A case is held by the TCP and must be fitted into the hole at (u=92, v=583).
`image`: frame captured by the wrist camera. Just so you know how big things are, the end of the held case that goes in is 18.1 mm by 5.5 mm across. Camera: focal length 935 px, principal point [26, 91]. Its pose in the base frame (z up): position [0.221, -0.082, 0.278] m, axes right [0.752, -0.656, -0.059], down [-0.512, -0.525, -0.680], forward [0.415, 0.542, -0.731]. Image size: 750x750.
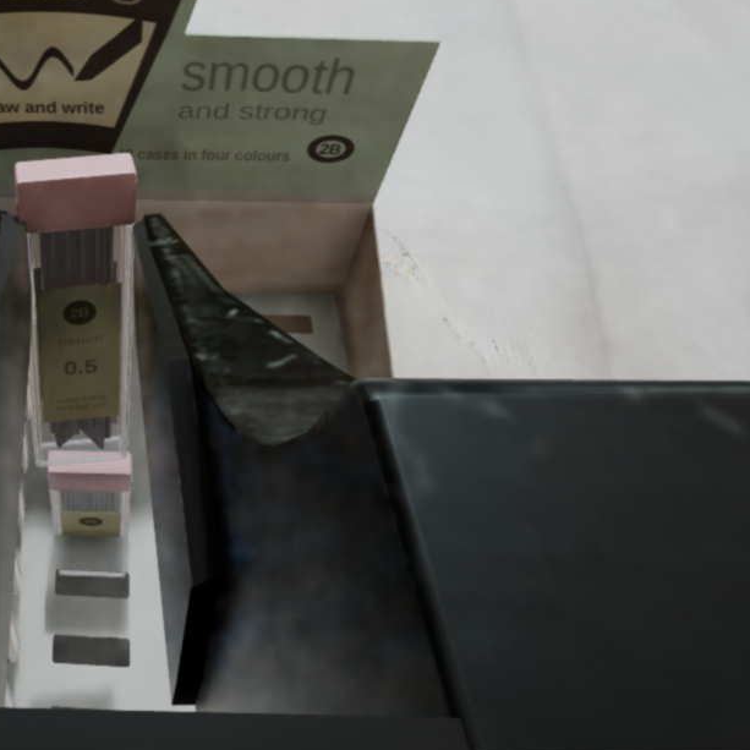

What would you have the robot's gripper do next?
Tilt the case's top 12 degrees closer to the camera, pivoting on its lower end. Roll it 9 degrees clockwise, as seen from its top. Shift the case 1.5 mm right and 7.7 mm closer to the camera. Then slide it straight in.
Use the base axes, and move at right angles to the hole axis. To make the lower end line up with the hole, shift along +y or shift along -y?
-y
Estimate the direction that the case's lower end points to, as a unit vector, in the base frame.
[-0.14, -0.14, -0.98]
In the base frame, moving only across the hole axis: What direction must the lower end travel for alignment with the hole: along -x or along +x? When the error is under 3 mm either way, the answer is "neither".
-x
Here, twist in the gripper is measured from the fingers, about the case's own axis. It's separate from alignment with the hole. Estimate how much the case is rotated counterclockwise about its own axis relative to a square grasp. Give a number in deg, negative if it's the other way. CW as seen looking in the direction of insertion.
7
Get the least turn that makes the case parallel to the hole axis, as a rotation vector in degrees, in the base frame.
[8, -8, 0]
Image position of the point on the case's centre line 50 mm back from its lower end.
[76, 274]
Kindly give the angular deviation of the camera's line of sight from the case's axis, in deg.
33 degrees
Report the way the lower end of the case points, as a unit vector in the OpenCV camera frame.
[0.04, 0.81, 0.58]
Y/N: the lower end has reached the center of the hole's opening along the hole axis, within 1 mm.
no
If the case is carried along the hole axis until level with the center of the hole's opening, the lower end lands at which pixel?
[84, 549]
